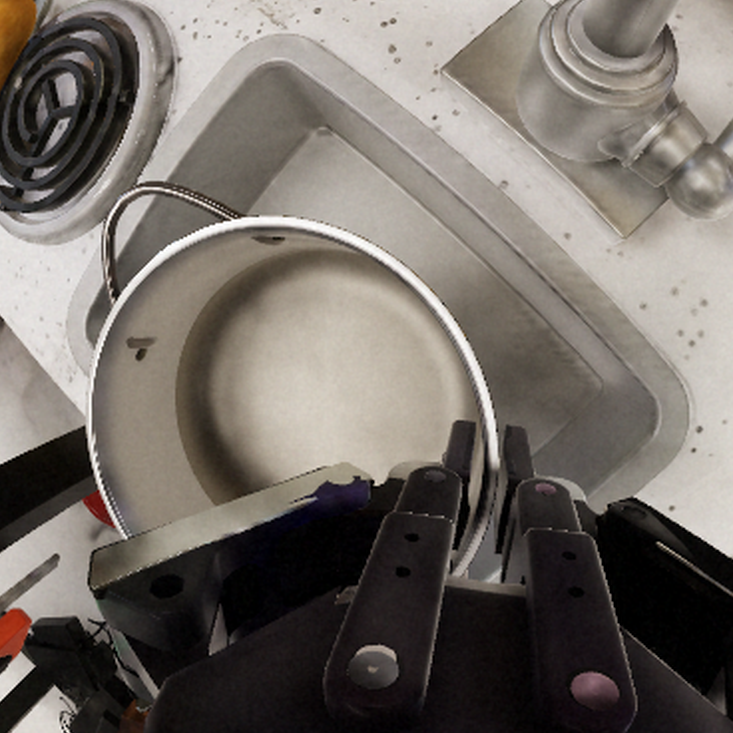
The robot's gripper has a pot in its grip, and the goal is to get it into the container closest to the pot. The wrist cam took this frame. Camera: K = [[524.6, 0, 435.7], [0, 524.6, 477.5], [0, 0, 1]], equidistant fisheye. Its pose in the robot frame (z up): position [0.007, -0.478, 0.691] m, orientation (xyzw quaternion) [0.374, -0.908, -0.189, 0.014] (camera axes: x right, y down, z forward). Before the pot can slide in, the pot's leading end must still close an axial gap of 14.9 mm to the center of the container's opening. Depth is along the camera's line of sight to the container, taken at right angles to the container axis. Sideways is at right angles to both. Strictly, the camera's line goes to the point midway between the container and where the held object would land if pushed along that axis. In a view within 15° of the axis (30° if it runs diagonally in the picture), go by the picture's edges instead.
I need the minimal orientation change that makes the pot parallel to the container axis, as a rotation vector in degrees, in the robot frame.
[0, -1, 0]

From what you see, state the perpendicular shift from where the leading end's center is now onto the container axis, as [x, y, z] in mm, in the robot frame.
[12.3, -10.8, 0.0]

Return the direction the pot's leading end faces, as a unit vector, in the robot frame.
[-0.01, 0.00, -1.00]

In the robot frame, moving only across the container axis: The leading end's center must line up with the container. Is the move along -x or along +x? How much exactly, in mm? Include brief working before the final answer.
Move down in the image ≈ -14.9 mm, along [-0.96, 0.29, 0.00]
Move farther from the camera ≈ -6.8 mm, along [0.29, 0.96, 0.00]
x: -14.9 × -0.96 + -6.8 × 0.29 = 12.3 mm
Answer: 12.3 mm +x

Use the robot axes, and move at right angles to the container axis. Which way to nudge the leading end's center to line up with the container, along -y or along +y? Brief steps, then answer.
Move down in the image ≈ -14.9 mm, along [-0.96, 0.29, 0.00]
Move farther from the camera ≈ -6.8 mm, along [0.29, 0.96, 0.00]
y: -14.9 × 0.29 + -6.8 × 0.96 = -10.8 mm
Answer: -y

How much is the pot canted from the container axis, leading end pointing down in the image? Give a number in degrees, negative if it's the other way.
1

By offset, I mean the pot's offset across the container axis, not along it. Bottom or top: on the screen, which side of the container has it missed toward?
bottom

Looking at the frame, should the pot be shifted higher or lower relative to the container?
Higher

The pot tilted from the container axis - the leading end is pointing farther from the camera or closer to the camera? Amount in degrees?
0°
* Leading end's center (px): (327, 406)
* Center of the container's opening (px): (333, 358)
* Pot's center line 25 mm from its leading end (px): (304, 423)
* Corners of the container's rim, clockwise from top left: (270, 50), (673, 421), (408, 642), (78, 331)
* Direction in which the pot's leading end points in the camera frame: [0.12, -0.34, 0.93]
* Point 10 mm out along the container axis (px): (326, 362)
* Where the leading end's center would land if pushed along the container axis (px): (339, 398)
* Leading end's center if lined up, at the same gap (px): (321, 364)
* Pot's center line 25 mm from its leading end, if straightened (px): (304, 423)
